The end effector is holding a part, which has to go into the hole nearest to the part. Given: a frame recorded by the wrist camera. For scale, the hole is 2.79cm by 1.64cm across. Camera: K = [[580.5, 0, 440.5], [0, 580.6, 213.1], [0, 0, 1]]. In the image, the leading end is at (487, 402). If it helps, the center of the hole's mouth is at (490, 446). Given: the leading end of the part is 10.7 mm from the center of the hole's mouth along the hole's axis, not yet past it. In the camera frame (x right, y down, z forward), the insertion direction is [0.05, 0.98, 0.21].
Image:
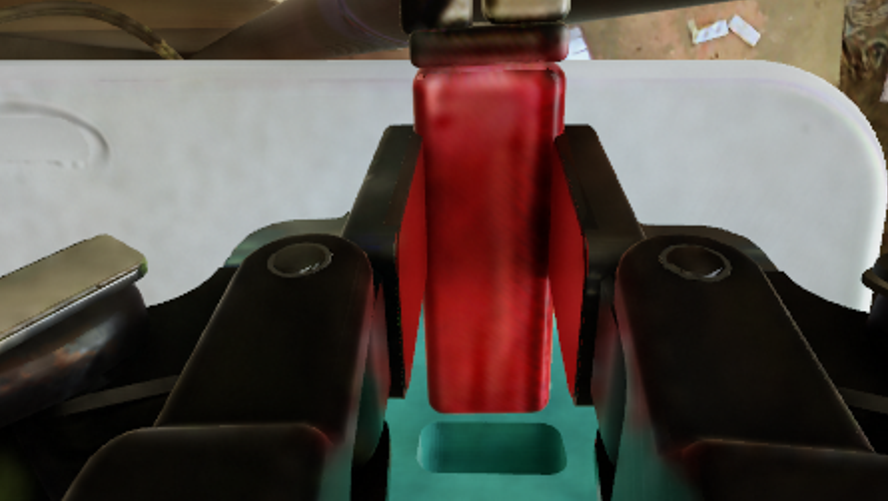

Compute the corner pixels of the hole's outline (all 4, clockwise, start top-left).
(423, 421), (559, 422), (569, 475), (412, 472)
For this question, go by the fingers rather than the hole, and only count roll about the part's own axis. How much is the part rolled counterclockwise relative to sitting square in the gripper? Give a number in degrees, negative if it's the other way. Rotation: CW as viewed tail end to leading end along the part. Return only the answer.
2
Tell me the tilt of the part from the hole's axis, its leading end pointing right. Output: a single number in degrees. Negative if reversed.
0
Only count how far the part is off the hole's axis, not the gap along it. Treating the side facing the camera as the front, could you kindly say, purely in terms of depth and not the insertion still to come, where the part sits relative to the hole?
In front of it
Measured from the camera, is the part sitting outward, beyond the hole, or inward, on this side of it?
Inward
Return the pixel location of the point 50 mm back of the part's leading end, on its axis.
(479, 132)
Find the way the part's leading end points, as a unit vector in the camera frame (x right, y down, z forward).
[0.05, 0.93, 0.36]
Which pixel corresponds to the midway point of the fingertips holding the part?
(487, 183)
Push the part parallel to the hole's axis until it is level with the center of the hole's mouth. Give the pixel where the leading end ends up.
(489, 454)
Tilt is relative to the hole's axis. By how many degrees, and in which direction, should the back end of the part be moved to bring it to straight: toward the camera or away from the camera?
9°, away from the camera
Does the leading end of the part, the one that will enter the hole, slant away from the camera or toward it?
away
